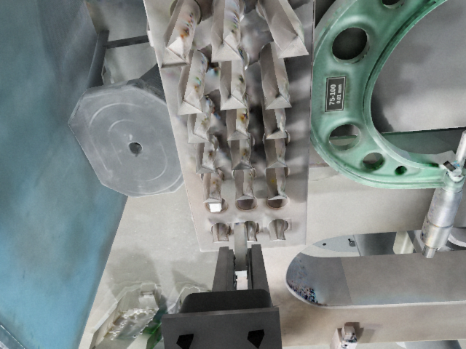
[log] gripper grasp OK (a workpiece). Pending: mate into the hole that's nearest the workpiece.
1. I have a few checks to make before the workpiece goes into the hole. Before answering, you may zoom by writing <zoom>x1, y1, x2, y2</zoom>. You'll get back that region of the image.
<zoom>170, 160, 310, 300</zoom>
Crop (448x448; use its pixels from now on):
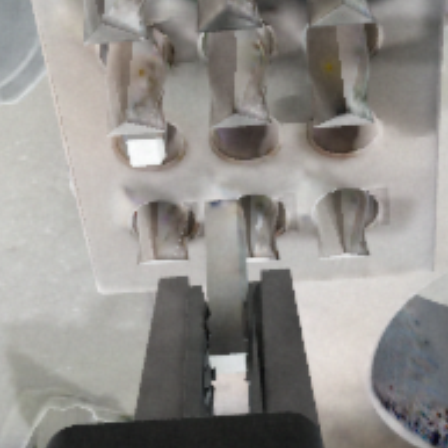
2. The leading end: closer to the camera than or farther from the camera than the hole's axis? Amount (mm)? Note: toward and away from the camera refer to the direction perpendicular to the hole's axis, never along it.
2.0 mm closer
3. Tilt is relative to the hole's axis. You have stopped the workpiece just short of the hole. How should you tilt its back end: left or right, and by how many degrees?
Left, 2°
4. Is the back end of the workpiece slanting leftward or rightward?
It slants rightward.
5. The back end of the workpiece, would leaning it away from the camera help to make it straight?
No
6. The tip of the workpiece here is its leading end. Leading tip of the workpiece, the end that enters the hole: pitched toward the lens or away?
Toward the lens
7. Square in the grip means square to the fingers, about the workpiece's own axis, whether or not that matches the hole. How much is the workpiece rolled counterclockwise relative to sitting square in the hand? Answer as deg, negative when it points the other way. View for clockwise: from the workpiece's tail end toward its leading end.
0
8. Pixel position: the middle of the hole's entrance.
[246, 138]
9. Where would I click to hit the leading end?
[224, 210]
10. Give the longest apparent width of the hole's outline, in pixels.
69
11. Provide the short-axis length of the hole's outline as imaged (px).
50
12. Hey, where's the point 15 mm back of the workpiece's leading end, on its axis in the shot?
[228, 293]
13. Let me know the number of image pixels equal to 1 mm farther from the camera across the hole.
4.2
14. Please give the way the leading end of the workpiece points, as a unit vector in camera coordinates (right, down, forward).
[-0.02, -0.75, 0.66]
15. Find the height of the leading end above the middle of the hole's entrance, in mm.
18.7
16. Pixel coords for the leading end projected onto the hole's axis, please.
[248, 218]
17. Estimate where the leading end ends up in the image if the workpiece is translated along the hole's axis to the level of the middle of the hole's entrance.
[224, 130]
